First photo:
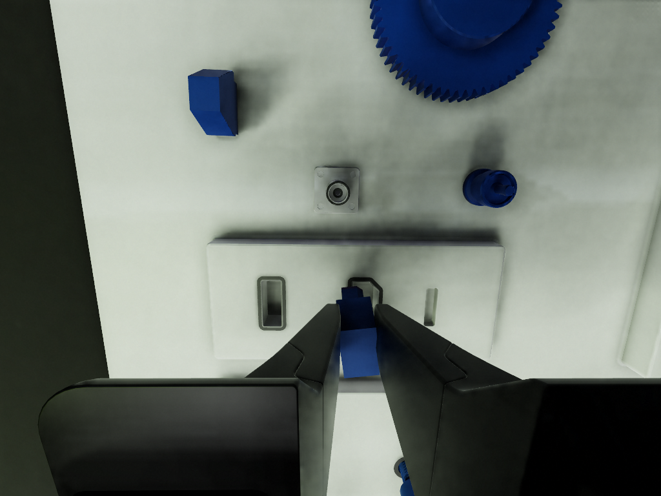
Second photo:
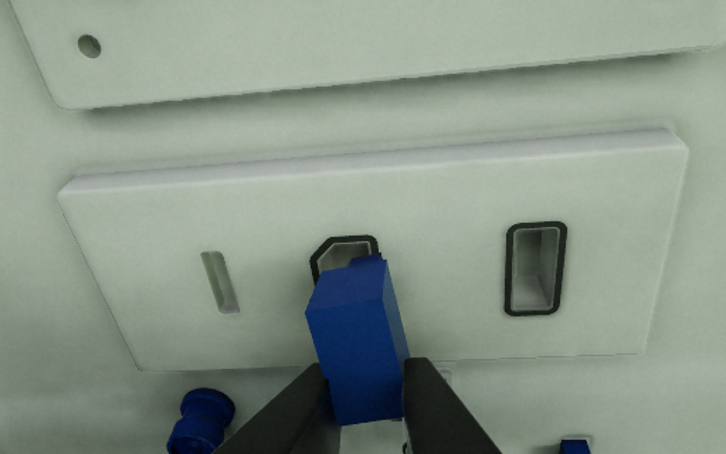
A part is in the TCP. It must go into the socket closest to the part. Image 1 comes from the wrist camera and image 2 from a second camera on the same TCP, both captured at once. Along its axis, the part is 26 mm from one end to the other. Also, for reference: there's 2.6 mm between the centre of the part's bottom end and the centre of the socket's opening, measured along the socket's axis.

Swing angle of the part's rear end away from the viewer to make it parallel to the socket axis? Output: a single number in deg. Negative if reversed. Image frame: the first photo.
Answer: -14

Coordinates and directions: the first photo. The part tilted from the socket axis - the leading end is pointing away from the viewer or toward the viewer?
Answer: Toward

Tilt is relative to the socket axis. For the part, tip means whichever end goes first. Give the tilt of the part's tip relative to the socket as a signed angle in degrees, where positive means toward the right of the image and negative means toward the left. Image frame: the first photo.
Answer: +4°

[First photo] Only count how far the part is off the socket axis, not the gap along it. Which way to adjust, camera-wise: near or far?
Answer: Far.

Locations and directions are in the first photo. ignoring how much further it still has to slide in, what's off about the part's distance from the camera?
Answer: it's too close

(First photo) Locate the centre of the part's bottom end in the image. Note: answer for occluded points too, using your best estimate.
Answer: (353, 303)

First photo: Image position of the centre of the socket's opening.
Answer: (364, 303)

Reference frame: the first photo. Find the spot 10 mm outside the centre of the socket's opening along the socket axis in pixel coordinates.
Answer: (367, 314)

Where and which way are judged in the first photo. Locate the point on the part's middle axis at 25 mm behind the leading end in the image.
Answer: (359, 351)

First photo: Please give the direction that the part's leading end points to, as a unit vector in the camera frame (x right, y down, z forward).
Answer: [-0.01, -0.47, 0.88]

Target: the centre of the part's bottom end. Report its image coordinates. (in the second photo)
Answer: (371, 293)

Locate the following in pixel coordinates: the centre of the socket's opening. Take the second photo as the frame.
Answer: (349, 283)

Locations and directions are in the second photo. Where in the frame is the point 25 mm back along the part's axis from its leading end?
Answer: (360, 361)

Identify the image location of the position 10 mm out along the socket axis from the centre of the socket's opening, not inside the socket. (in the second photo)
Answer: (345, 316)

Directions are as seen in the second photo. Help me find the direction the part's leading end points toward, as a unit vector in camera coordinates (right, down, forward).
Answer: [0.08, -0.30, 0.95]

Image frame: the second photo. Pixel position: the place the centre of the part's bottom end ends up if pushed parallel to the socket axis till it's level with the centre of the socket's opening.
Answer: (371, 285)

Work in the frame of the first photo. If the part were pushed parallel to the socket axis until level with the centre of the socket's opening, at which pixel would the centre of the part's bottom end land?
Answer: (353, 301)

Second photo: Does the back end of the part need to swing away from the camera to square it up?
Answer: Yes

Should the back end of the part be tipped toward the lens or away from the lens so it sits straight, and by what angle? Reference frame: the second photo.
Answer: Away from the lens, 15°
